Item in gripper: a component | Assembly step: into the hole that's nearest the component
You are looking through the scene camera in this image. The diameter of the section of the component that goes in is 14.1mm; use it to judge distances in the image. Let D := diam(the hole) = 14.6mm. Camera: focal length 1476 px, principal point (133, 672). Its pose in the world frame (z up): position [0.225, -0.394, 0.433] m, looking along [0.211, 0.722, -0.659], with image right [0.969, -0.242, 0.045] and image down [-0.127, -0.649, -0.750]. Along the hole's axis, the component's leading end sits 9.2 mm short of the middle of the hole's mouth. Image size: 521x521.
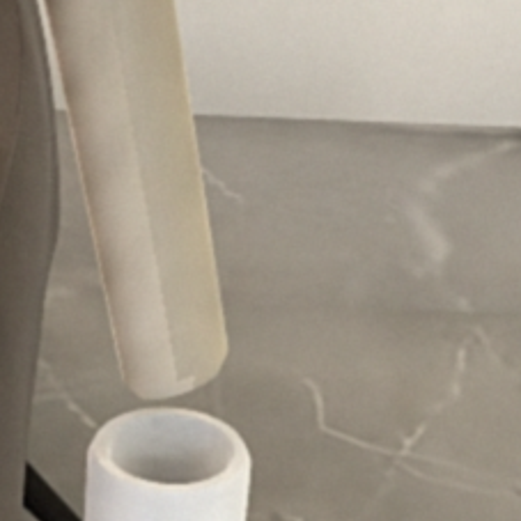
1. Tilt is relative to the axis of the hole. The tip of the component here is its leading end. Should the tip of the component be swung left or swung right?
It should be swung left.
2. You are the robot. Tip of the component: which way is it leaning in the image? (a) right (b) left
a
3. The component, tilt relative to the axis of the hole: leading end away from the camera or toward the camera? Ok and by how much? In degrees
Toward, 10°
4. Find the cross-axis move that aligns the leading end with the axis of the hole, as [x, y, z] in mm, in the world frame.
[-0.1, 0.4, 0.0]
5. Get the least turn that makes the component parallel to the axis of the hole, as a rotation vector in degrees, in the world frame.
[14, 12, 0]
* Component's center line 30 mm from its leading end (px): (121, 123)
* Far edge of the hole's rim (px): (172, 414)
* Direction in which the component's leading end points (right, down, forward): [0.22, 0.84, 0.49]
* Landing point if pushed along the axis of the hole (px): (172, 449)
